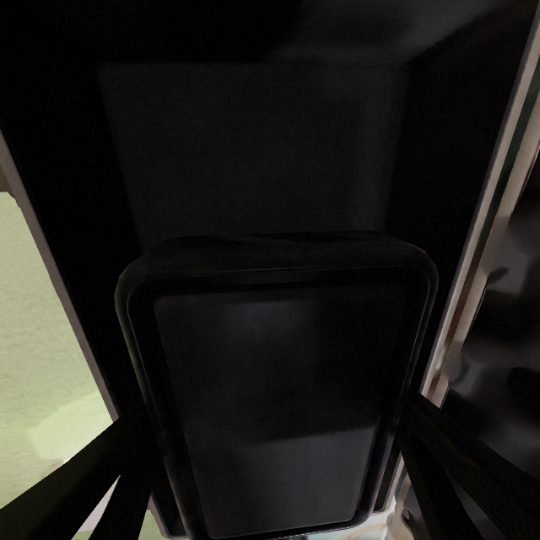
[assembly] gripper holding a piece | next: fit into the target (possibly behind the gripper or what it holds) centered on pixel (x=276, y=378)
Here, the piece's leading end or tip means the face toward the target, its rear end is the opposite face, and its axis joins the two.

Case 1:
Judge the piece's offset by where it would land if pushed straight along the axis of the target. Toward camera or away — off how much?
7.7 mm away from the camera.
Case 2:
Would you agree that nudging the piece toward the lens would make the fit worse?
No
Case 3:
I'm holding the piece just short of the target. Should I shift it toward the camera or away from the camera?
I should shift it toward the camera.
